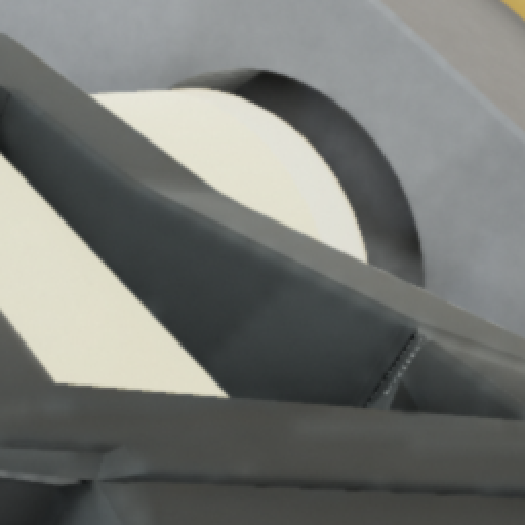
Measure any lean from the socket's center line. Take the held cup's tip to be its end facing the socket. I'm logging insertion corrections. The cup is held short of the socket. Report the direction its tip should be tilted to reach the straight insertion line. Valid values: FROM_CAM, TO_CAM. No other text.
FROM_CAM
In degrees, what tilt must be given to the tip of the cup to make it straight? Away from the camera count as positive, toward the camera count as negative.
+3°
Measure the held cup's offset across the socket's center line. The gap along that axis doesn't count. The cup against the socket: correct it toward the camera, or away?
toward the camera
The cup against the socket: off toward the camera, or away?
away
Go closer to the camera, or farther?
Closer.
